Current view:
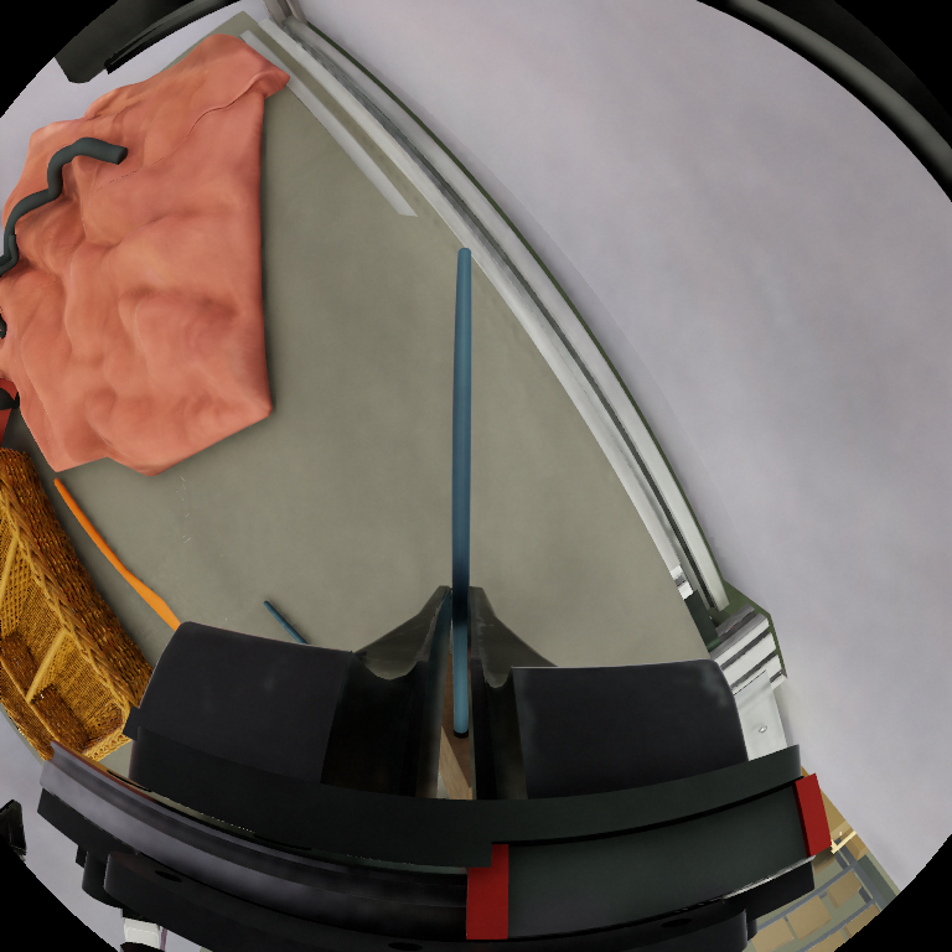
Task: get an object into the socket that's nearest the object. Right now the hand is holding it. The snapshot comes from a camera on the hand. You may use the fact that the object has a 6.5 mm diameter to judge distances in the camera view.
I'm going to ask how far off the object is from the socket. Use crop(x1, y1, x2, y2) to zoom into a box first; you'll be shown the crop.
crop(380, 640, 510, 770)
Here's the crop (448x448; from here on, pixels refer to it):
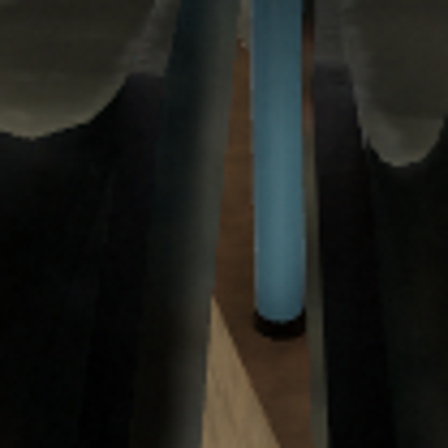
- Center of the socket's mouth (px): (281, 320)
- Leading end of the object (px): (280, 306)
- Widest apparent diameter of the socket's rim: 60 px
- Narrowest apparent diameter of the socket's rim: 40 px
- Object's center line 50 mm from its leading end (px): (278, 73)
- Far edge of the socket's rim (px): (281, 300)
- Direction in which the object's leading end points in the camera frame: [-0.02, 0.94, 0.35]
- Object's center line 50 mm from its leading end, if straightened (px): (282, 21)
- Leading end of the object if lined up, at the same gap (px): (281, 306)
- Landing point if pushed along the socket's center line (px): (279, 320)
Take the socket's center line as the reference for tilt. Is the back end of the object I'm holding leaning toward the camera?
Yes.
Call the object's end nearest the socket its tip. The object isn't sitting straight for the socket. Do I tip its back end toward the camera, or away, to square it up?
Away
